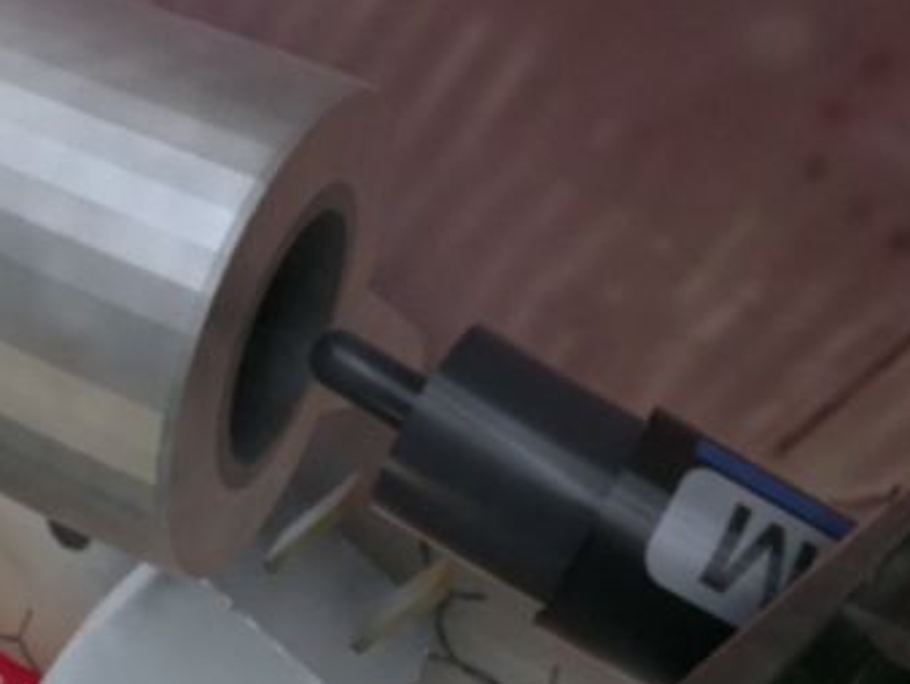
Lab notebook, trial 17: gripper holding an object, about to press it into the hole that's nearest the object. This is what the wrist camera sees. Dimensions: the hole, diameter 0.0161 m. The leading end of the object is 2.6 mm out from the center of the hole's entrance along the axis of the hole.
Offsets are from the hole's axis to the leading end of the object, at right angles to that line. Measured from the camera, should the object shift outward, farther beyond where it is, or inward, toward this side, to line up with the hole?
Outward
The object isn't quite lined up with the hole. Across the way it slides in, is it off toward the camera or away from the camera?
toward
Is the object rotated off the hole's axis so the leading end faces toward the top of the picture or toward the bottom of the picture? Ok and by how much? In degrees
10° up
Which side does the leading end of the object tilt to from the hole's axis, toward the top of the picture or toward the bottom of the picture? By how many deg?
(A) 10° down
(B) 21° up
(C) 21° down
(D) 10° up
D
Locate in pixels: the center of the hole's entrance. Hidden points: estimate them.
(290, 337)
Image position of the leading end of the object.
(312, 343)
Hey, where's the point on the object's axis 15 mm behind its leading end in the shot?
(543, 484)
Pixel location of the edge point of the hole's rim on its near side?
(252, 322)
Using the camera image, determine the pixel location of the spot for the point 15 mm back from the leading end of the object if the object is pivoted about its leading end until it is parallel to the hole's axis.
(564, 440)
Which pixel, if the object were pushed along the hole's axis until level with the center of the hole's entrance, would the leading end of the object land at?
(271, 327)
